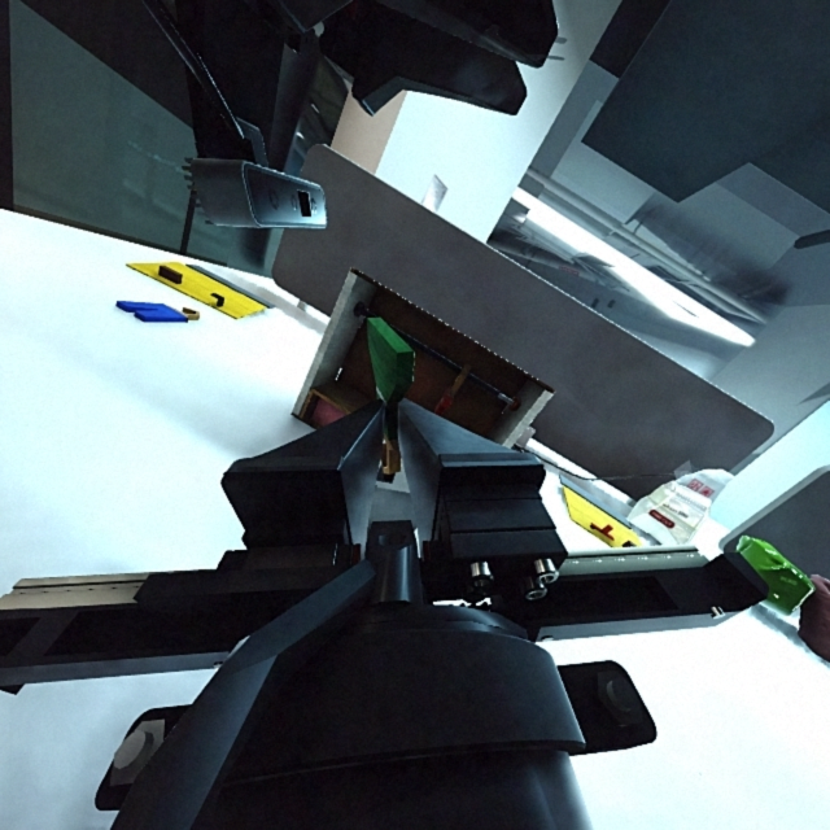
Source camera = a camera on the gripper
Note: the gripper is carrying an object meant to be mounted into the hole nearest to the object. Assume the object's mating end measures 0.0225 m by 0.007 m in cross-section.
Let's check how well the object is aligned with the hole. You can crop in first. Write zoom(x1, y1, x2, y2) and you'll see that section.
zoom(330, 350, 520, 540)
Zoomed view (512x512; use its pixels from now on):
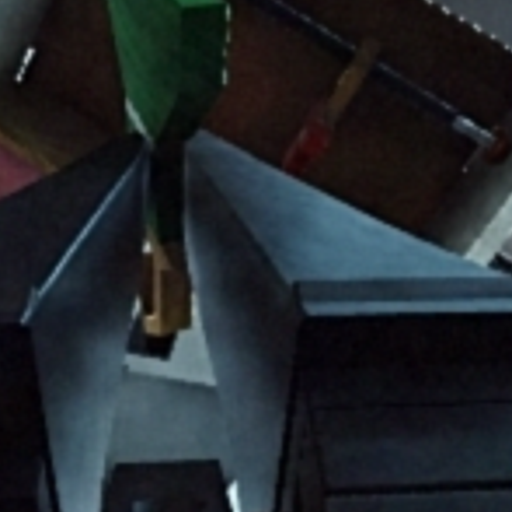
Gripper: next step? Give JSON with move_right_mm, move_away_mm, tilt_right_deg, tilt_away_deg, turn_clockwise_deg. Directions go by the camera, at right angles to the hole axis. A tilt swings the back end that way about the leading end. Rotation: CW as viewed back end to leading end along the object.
{"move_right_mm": 0.2, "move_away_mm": 11.2, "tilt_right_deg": 0, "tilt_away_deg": 1, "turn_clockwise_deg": 33}
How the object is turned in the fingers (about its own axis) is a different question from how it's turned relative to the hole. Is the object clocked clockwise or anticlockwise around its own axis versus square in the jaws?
anticlockwise
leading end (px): (160, 330)
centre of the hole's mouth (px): (161, 312)
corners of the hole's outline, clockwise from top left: (155, 273), (193, 280), (167, 355), (125, 347)
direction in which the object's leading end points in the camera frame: [-0.05, 0.81, 0.58]
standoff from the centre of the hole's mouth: 5.8 mm
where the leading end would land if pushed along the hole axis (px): (160, 347)
